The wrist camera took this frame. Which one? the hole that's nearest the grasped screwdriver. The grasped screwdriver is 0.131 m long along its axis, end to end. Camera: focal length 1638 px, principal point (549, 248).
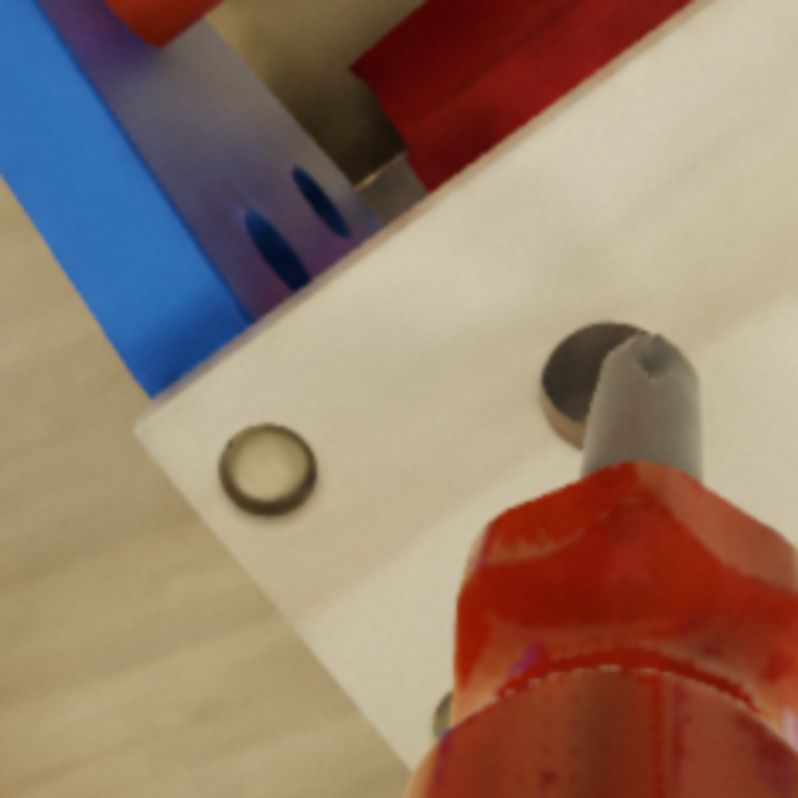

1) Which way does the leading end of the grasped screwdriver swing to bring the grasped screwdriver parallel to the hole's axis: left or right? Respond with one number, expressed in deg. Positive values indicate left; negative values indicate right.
7

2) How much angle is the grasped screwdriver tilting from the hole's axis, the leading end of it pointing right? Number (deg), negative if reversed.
7

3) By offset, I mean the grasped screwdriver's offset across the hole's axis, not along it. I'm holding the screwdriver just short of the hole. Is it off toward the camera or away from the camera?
It's off toward the camera.

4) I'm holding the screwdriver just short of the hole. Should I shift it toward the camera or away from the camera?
I should shift it away from the camera.

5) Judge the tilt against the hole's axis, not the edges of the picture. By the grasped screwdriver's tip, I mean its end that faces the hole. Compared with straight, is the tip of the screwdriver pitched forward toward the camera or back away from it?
The tip is pitched forward toward the camera.
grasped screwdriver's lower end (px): (649, 349)
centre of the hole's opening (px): (610, 390)
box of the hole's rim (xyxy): [540, 323, 678, 455]
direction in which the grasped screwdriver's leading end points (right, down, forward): [0.08, -0.30, 0.95]
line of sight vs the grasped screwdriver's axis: 21°
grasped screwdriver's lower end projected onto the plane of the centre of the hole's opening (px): (642, 326)
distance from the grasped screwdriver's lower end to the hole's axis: 7.7 mm
